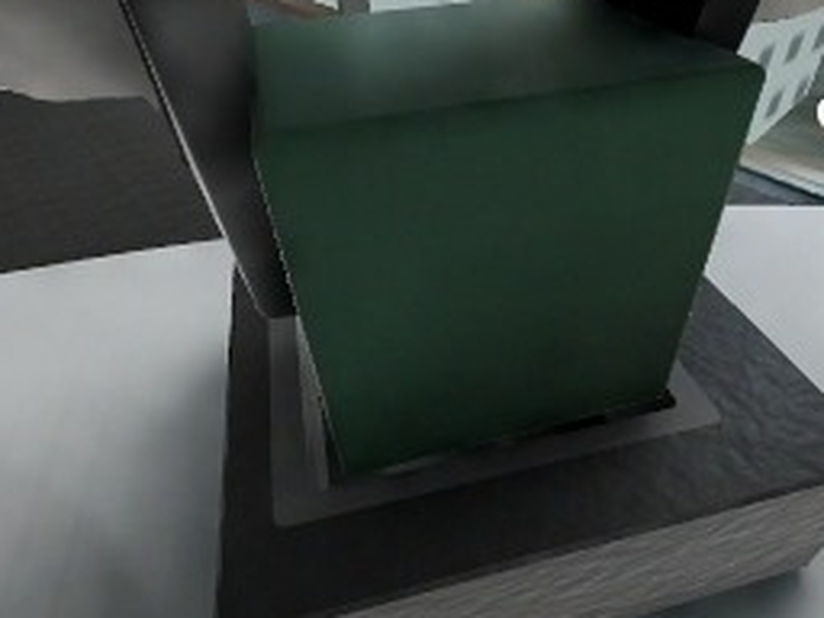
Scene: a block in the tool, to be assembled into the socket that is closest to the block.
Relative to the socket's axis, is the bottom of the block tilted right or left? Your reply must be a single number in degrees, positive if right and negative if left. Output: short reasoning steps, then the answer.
Bottom at (471, 347)
30 mm back along its center line: (468, 109)
If it were straight, that would be at (469, 111)
The difference has a component of 1.7 px left
At about 10.83 px/mm, that's 1.7 / 10.83 = 0.2 mm
Its upper end leans asin(0.2 / 30) = 0° that way
So: 0
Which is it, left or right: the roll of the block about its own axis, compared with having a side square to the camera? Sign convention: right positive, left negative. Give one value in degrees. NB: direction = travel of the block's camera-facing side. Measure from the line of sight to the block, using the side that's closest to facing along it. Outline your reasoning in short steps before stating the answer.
Across its bottom, its midline runs from (327, 378) to (603, 318)
Square to the camera, that would run from (329, 349) to (617, 344)
So it's rolled about 17° right
So: +17
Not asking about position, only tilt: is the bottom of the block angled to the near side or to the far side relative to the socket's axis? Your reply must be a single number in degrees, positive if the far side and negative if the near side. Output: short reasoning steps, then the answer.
If it were straight, the block would be seen about 46° from end-on
It's seen about 47° from end-on
Its upper end leans 47 - 46 = 1° to the far side, so its bottom points to the near side
So: -1
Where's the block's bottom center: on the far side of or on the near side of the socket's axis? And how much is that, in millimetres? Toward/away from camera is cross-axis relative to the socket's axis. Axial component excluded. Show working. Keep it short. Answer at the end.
Bottom at (471, 347), socket at (461, 338)
Gap along the axis ≈ 0.9 mm
Pushed straight in, it lands at (472, 351)
Its miss has a component of 13.9 px to the near side
Scale that way ≈ 5.24 px/mm
Offset = 13.9 / 5.24 = 2.7 mm
So: near side, 2.7 mm
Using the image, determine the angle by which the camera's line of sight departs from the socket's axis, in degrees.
47 degrees
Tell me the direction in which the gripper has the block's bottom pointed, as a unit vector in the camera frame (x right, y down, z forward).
[0.04, 0.75, 0.67]
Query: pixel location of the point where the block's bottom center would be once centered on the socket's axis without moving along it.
(461, 333)
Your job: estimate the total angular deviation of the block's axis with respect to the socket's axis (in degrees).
1 degree
